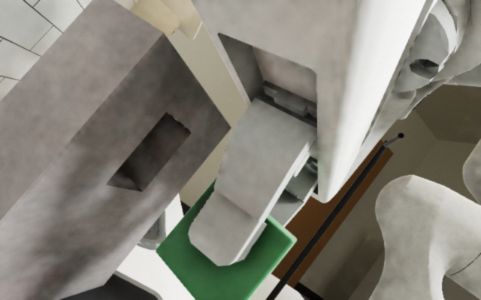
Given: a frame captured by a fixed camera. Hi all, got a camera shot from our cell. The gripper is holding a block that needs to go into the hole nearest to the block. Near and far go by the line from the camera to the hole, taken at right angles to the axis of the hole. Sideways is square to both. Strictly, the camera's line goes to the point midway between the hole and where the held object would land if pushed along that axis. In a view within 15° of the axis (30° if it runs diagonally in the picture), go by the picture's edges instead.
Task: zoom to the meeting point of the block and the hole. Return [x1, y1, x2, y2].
[70, 0, 370, 300]
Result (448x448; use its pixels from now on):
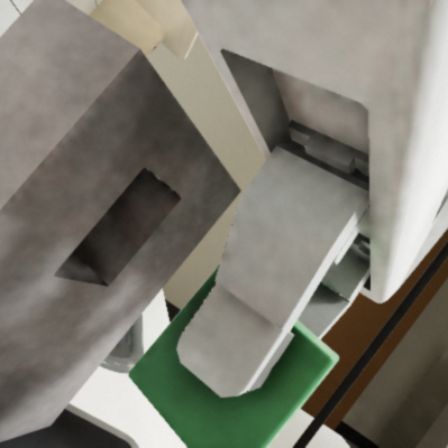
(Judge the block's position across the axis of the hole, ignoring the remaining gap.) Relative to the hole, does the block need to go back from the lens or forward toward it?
Forward toward the lens, 6 mm.
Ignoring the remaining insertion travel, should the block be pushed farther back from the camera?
No.
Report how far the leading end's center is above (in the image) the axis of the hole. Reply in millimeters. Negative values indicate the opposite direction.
-5
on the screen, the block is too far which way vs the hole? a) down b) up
a
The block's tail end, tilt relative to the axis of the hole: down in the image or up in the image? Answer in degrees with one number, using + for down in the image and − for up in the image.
2
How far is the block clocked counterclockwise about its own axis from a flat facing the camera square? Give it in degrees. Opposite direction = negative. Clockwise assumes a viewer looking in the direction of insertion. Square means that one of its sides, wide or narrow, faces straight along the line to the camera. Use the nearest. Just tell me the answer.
13
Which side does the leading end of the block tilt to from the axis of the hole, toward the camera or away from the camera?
Away
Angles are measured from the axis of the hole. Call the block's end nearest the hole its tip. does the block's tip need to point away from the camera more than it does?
no
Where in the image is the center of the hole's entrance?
(125, 232)
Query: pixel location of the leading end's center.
(193, 319)
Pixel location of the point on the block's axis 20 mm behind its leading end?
(243, 369)
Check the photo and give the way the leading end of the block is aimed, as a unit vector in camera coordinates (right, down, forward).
[-0.72, -0.57, 0.38]
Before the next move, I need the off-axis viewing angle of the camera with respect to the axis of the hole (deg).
58°
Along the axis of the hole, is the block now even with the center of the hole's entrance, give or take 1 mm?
No
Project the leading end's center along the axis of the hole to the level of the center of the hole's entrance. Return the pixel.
(119, 251)
